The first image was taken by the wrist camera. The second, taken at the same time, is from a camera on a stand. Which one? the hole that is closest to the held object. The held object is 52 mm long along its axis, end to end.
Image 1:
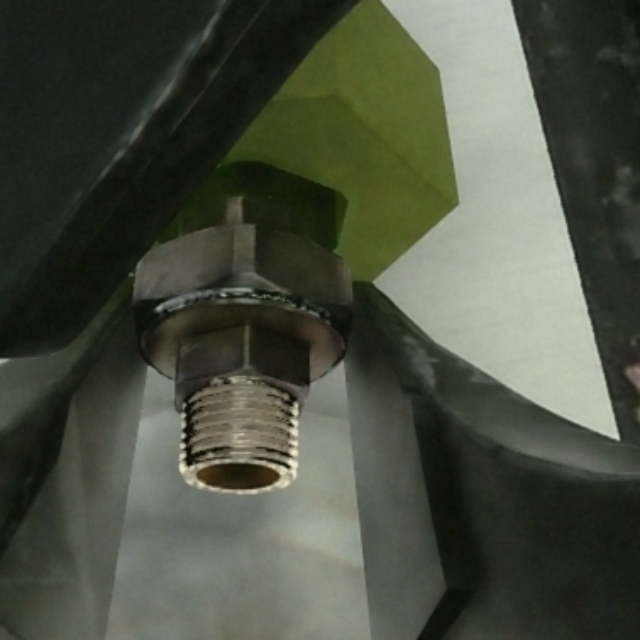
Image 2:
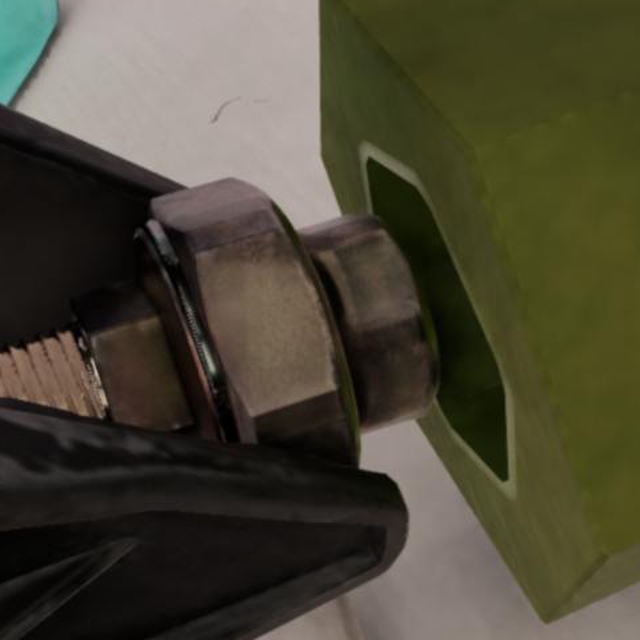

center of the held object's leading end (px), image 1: [246, 230]

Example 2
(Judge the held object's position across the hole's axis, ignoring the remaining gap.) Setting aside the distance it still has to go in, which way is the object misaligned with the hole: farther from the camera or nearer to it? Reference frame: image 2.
Nearer

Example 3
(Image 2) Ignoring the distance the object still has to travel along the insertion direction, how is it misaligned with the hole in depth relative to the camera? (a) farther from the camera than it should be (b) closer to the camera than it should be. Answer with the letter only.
b
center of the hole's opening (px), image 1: [248, 223]
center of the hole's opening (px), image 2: [435, 318]
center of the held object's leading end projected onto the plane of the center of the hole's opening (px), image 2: [431, 296]
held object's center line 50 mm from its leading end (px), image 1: [238, 468]
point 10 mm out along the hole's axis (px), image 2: [364, 347]
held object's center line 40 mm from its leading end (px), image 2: [86, 408]
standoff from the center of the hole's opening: 4 mm
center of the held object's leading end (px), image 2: [399, 308]

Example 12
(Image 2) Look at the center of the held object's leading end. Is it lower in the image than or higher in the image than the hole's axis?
higher

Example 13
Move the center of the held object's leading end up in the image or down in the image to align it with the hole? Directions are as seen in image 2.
down
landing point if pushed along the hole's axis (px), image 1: [246, 213]
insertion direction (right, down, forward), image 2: [0.91, -0.36, 0.22]
